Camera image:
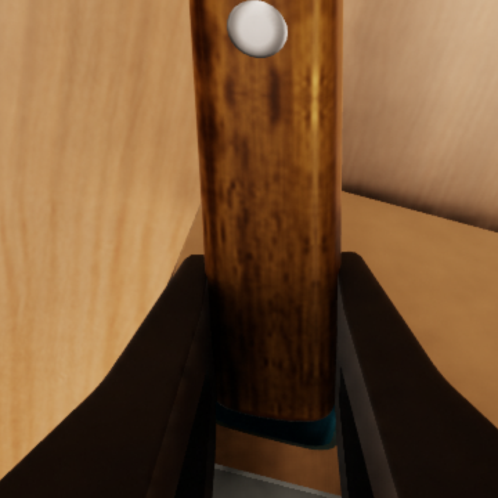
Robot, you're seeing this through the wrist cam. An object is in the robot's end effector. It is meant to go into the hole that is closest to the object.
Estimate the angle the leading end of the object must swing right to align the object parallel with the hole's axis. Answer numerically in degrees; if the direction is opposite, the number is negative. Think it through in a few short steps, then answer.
Leading end at (277, 403)
50 mm back along its center line: (268, 72)
If it were straight, that would be at (375, 80)
The difference has a component of 104.4 px left
At about 9.41 px/mm, that's 104.4 / 9.41 = 11.1 mm
Its back end leans asin(11.1 / 50) = 13° that way, so its leading end points right
Final answer: -13

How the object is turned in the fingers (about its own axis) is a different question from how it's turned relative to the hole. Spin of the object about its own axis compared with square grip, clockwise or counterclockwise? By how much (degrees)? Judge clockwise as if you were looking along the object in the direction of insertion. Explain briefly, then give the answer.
Across its leading end, its midline runs from (227, 396) to (327, 410)
Square in the fingers, that would run from (225, 404) to (328, 402)
So it's rolled about 12° clockwise
Final answer: Clockwise, 12 degrees

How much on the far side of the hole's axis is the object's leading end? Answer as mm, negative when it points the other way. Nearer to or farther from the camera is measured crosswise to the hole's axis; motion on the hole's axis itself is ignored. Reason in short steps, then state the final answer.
Leading end at (277, 403), hole at (273, 407)
Gap along the axis ≈ 2.7 mm
Pushed straight in, it lands at (272, 416)
Its miss has a component of 8.8 px towards the camera
Scale that way ≈ 5.07 px/mm
Offset = 8.8 / 5.07 = 1.7 mm
Final answer: -1.7

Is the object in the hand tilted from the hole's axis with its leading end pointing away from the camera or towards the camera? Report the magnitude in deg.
Away, 3 degrees

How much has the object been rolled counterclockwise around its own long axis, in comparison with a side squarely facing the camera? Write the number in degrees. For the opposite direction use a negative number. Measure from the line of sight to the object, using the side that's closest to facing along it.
-13

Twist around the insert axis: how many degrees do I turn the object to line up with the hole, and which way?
3°, counterclockwise

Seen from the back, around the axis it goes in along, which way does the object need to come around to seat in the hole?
Counterclockwise

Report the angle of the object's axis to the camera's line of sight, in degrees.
44 degrees

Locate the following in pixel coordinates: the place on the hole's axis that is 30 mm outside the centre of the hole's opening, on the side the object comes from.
(324, 239)

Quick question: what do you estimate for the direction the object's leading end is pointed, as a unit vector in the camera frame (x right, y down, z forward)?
[0.01, 0.78, 0.62]
